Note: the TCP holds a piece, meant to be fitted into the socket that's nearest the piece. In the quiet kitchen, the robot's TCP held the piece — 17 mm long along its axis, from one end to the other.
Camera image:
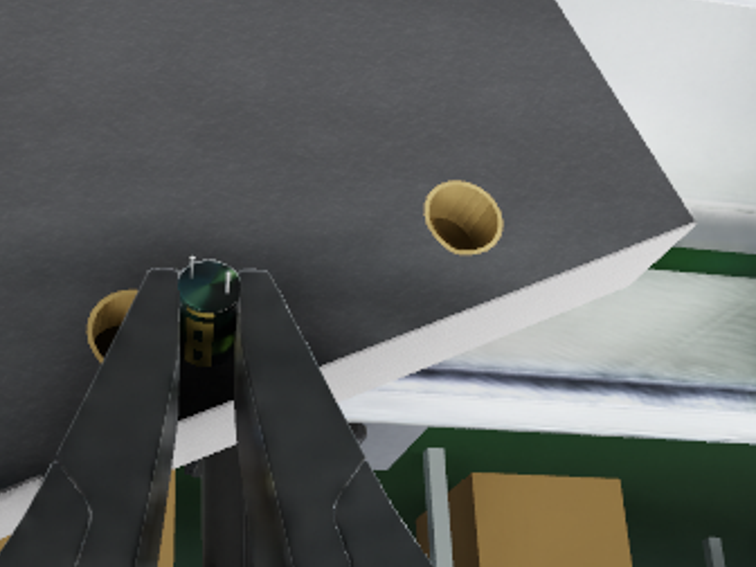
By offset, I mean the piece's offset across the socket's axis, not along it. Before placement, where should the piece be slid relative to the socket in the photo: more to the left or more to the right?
It should be slid more to the left.
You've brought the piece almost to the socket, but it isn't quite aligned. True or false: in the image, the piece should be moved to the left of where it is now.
True
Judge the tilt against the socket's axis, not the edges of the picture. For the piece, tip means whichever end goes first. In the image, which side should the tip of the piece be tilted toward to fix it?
Left
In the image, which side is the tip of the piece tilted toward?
Right
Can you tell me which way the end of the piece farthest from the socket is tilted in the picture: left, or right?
Left
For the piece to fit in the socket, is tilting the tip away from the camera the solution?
Yes
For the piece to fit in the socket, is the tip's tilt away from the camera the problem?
No
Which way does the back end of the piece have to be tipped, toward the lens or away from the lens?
Toward the lens
